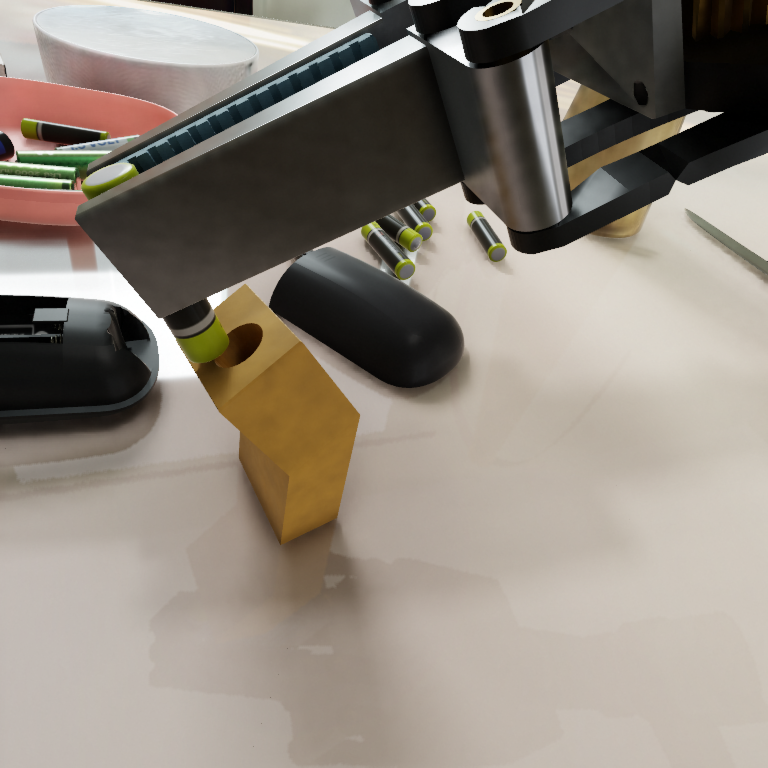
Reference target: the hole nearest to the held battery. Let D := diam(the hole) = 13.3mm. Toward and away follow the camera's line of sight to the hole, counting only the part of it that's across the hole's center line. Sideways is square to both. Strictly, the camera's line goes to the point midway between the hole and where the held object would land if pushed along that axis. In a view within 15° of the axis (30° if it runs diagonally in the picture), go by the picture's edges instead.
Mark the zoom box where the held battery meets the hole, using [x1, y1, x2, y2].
[150, 230, 340, 420]
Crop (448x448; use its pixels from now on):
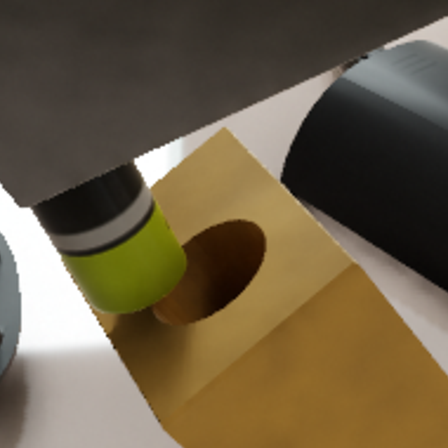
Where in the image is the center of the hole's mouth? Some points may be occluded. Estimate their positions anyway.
(208, 271)
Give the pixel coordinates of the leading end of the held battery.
(144, 289)
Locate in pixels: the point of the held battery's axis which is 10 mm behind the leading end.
(98, 211)
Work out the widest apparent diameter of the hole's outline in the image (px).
137 px
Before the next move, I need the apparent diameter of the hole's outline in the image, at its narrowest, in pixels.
75 px
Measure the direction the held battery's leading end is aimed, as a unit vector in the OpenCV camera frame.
[0.23, 0.69, 0.69]
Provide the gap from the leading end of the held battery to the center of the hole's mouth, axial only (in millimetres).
1 mm
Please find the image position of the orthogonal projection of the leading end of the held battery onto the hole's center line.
(202, 264)
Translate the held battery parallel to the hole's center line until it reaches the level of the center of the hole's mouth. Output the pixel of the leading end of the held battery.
(150, 295)
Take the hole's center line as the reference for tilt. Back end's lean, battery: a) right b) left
a
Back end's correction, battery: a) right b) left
b
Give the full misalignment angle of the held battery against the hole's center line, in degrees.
12.2 degrees
